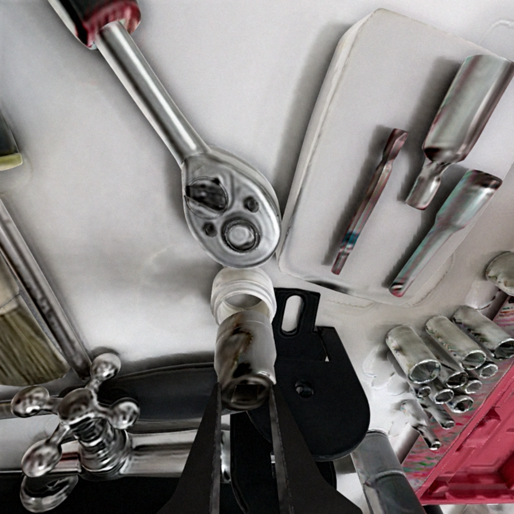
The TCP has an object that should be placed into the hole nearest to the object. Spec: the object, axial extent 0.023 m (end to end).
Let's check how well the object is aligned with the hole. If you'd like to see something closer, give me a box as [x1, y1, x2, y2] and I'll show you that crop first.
[150, 240, 350, 440]
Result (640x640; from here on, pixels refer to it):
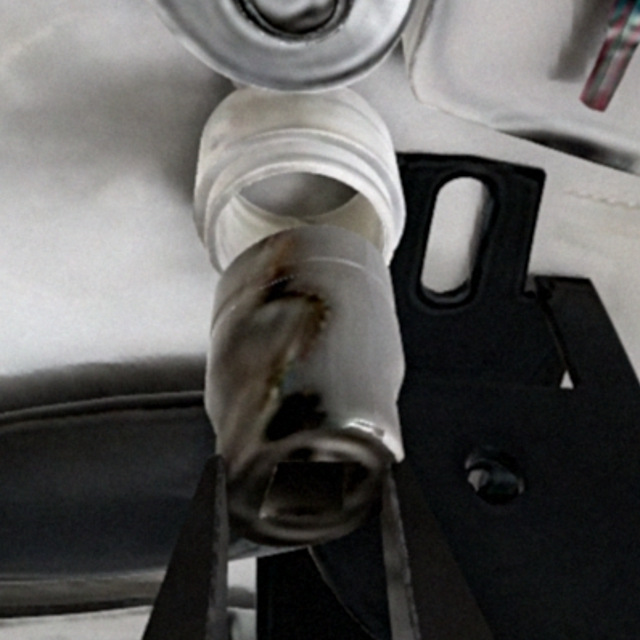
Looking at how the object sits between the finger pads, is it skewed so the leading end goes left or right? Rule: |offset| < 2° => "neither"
neither
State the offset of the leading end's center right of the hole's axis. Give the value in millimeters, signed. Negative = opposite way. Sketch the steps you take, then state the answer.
Leading end at [299, 291], hole at [299, 241]
Gap along the axis ≈ 14.9 mm
Pushed straight in, it lands at [294, 211]
Its miss has a component of 3.5 px left
Scale that way ≈ 8.0 px/mm
Offset = 3.5 / 8.0 = 0.4 mm
Final answer: -0.4
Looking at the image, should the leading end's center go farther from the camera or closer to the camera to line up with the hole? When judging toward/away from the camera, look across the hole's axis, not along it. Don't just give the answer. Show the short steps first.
Leading end at [299, 291], hole at [299, 241]
Gap along the axis ≈ 14.9 mm
Pushed straight in, it lands at [294, 211]
Its miss has a component of 30.3 px closer to the camera
Scale that way ≈ 6.53 px/mm
Offset = 30.3 / 6.53 = 4.6 mm
Final answer: farther
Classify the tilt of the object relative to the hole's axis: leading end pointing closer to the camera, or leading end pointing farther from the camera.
closer
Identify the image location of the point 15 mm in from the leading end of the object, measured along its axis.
[304, 406]
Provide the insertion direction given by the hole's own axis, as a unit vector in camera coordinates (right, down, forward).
[-0.08, -0.43, 0.90]
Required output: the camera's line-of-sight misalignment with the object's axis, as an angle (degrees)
44
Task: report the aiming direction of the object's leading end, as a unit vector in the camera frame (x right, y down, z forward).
[-0.08, -0.49, 0.87]
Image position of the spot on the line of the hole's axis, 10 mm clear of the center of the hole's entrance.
[303, 294]
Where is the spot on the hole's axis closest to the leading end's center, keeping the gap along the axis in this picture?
[305, 324]
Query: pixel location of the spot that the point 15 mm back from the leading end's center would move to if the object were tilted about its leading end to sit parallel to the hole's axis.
[305, 398]
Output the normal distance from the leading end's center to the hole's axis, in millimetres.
4.7
